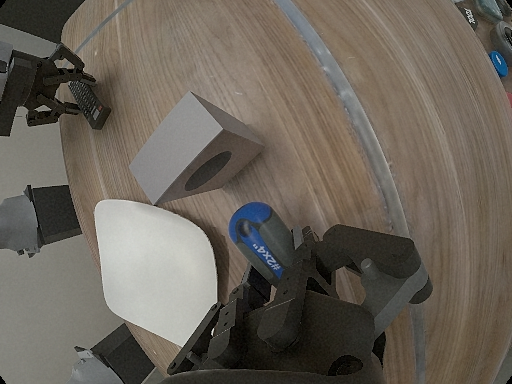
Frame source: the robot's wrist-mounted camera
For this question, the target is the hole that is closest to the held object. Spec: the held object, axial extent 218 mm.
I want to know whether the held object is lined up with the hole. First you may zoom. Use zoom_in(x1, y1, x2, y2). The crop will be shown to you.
zoom_in(150, 100, 350, 300)
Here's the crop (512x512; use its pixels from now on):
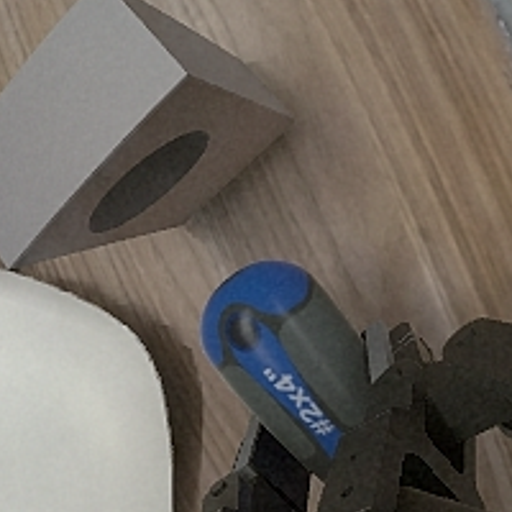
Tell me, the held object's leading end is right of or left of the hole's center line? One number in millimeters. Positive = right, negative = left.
0.5
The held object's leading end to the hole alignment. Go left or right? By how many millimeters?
0.5 mm left
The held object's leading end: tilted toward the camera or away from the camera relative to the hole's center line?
away
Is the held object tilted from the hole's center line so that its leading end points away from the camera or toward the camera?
away
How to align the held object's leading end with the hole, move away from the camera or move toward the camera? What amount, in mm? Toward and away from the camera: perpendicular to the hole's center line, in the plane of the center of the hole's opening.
Hard to tell from this view: probably between 7.0 mm toward and 5.0 mm away. I'd look again from closer, or from another side.
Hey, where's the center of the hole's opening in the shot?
(149, 183)
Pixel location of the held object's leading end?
(228, 277)
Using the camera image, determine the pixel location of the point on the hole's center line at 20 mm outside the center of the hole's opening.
(193, 237)
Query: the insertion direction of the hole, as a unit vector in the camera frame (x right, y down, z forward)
[-0.64, -0.76, 0.07]
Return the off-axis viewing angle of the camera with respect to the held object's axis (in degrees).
85
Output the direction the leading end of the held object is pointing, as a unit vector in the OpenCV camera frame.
[-0.62, -0.77, 0.11]
